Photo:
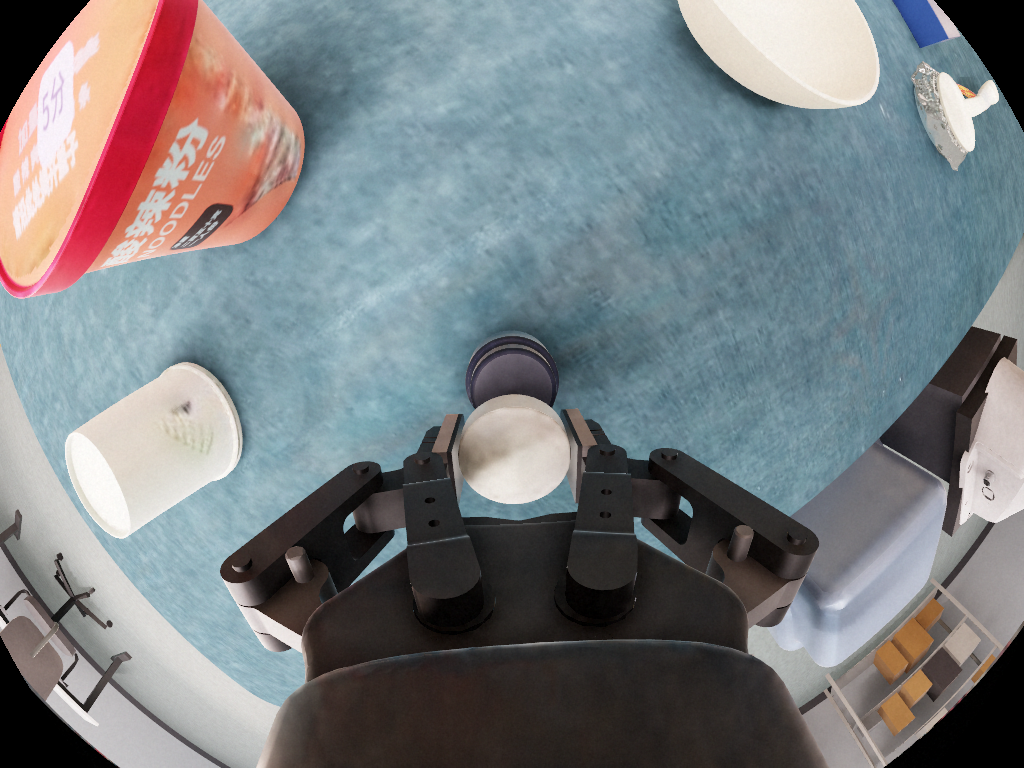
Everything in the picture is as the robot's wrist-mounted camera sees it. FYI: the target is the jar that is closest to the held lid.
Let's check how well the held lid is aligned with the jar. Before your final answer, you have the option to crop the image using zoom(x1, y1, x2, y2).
zoom(380, 320, 650, 590)
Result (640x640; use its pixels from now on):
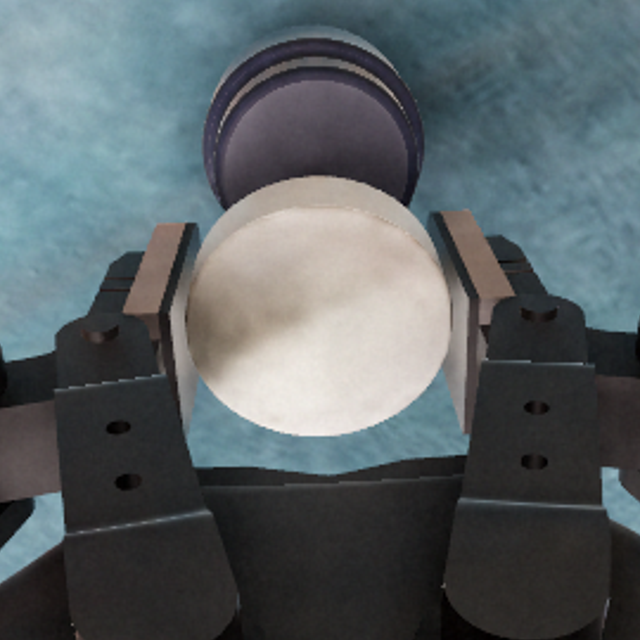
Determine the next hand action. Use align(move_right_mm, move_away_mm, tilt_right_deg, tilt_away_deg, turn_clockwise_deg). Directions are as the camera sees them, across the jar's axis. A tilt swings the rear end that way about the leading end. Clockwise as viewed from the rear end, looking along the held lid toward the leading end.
align(2.4, -16.6, 1, -4, 0)
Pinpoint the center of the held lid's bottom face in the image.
(317, 291)
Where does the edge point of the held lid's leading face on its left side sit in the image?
(193, 304)
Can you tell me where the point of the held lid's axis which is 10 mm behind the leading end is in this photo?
(319, 322)
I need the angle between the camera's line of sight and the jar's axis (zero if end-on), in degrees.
17°
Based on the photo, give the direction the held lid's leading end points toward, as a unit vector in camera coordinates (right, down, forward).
[-0.03, -0.34, 0.94]
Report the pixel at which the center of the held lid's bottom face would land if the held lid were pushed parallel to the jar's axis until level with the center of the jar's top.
(314, 264)
